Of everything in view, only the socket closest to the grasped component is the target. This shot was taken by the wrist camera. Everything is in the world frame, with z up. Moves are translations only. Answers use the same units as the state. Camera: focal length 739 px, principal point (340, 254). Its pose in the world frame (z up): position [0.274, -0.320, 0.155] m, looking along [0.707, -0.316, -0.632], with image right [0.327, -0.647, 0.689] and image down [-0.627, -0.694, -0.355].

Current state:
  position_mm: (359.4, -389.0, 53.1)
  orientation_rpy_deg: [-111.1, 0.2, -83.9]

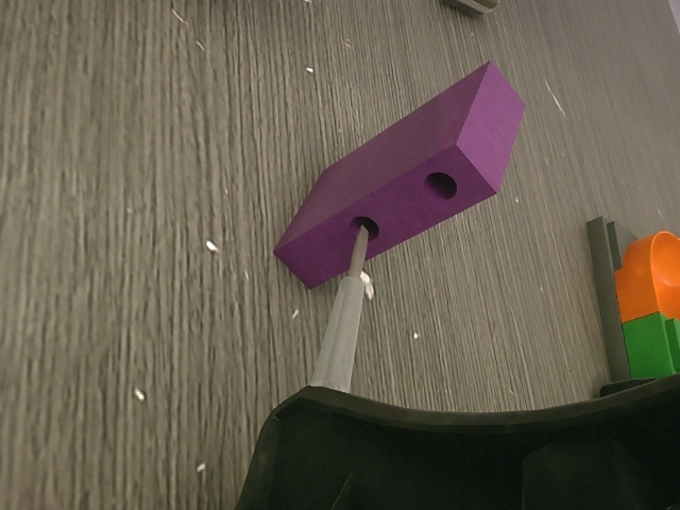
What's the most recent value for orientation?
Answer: [-111.1, 0.2, -83.9]
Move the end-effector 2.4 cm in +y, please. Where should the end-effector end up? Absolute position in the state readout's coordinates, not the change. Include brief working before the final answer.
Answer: Now at (359.4, -389.0, 53.1)
Move by (0.0, 24.0, 0.0)
x: 359.4 + 0.0 = 359.4
y: -389.0 + 24.0 = -365.0
z: 53.1 + 0.0 = 53.1
Answer: (359.4, -365.0, 53.1)
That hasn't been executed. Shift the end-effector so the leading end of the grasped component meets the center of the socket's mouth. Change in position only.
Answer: (2.1, -0.9, -1.8)
